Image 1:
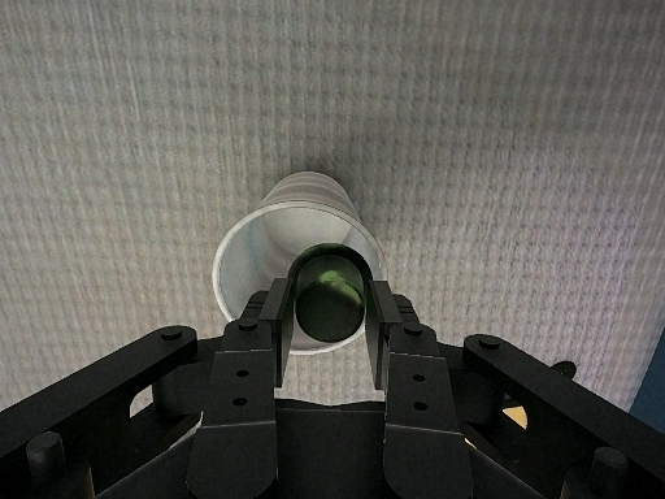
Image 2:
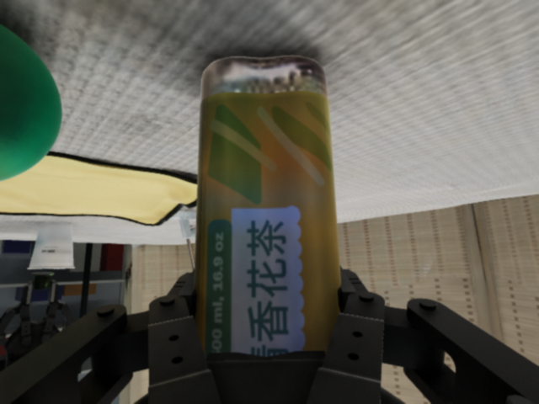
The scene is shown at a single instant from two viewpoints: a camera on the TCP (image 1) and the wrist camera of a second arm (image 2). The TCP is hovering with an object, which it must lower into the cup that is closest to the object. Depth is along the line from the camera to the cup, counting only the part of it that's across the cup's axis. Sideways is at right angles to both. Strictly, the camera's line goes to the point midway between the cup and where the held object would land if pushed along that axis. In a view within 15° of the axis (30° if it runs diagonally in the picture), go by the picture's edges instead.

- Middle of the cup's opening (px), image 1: (300, 285)
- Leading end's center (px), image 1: (329, 284)
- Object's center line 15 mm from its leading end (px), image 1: (330, 298)
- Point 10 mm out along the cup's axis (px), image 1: (298, 297)
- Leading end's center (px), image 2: (43, 273)
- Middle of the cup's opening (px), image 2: (52, 268)
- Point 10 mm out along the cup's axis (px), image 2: (51, 273)
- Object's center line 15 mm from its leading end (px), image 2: (41, 281)
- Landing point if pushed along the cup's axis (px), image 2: (43, 268)
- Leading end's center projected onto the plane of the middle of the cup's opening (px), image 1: (329, 274)
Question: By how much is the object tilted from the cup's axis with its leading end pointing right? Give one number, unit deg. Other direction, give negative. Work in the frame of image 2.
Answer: 1
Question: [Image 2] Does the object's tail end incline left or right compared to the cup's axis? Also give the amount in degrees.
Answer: 1 deg left
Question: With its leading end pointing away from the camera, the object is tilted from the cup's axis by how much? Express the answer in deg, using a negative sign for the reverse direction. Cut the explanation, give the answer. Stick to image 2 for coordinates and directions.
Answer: -10
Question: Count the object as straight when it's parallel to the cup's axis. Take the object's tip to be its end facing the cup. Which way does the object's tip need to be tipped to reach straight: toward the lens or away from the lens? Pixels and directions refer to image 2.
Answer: Away from the lens, by 10°.
